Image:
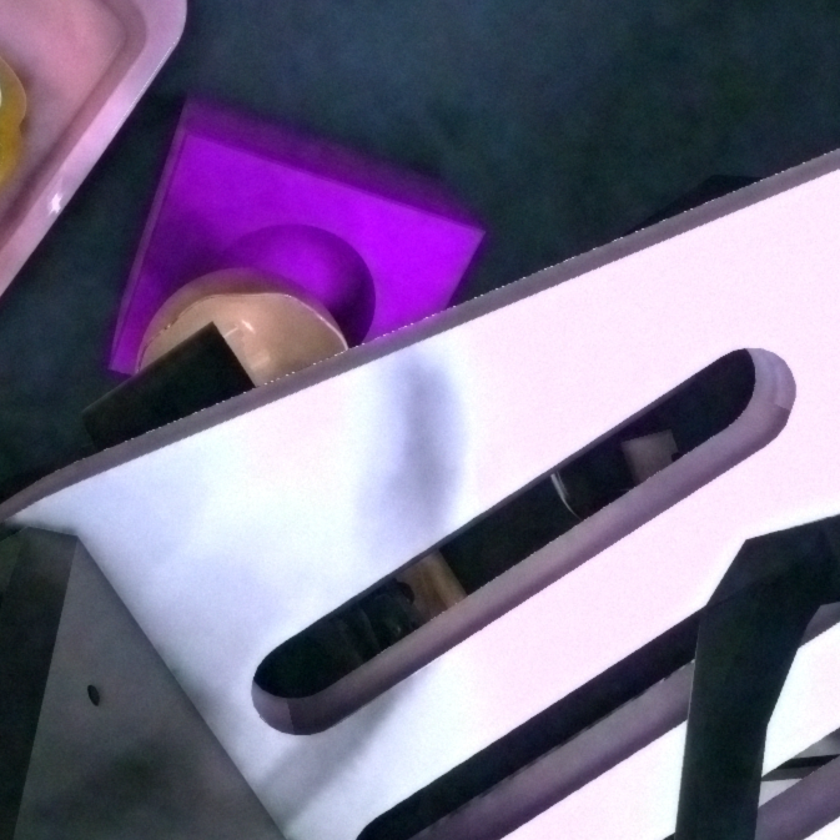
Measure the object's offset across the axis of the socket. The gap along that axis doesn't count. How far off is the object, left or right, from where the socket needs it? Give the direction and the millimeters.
12.8 mm left
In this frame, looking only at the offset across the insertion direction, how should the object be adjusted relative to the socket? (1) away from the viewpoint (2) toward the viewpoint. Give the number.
1
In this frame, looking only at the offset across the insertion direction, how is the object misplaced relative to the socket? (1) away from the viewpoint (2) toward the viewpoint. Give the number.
2
